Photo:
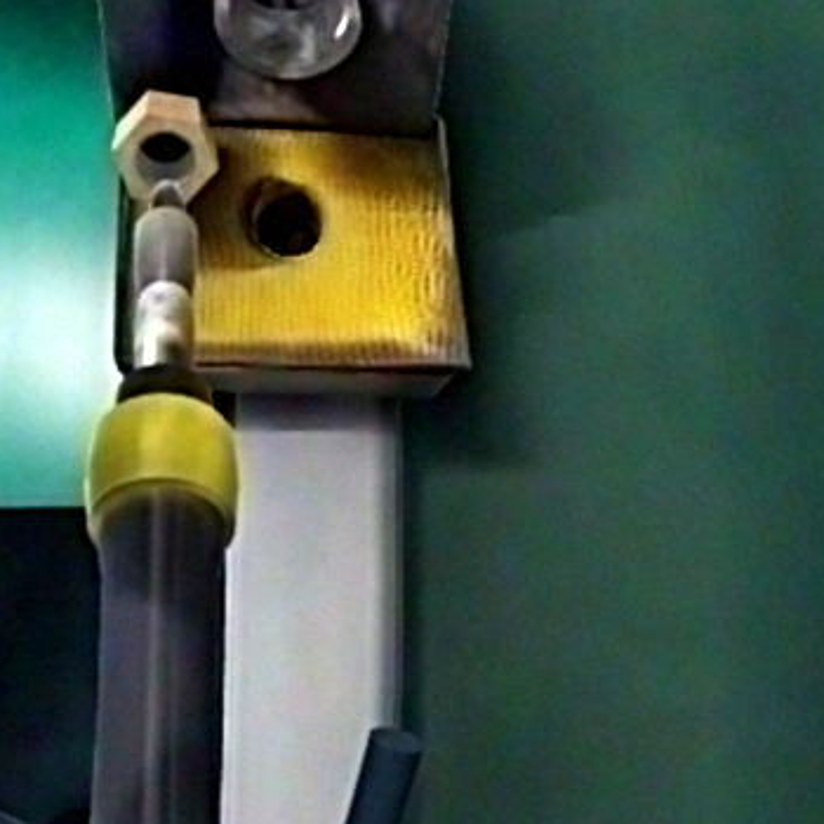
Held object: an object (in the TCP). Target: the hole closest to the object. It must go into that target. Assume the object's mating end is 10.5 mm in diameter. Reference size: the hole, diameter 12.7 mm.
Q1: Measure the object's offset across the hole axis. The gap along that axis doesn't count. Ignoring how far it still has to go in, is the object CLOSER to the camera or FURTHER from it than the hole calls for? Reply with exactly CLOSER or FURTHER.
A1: CLOSER
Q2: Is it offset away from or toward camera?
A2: Toward
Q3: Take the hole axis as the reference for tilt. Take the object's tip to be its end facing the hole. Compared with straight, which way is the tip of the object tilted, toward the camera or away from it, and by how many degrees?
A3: Toward the camera, 14°
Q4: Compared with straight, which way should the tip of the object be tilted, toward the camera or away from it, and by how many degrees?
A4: Away from the camera, 14°
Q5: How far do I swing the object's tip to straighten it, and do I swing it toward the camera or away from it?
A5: 14°, away from the camera
